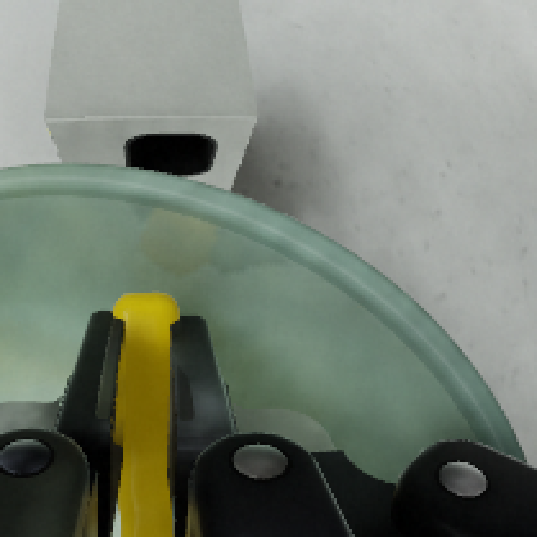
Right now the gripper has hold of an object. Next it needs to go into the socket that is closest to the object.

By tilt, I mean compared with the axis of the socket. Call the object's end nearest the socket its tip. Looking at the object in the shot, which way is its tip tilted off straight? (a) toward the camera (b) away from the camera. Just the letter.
a

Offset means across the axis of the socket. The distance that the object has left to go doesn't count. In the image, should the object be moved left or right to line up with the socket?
Right

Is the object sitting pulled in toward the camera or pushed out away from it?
Pulled in toward the camera, 5.5 mm.

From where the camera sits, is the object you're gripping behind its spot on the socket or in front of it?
In front
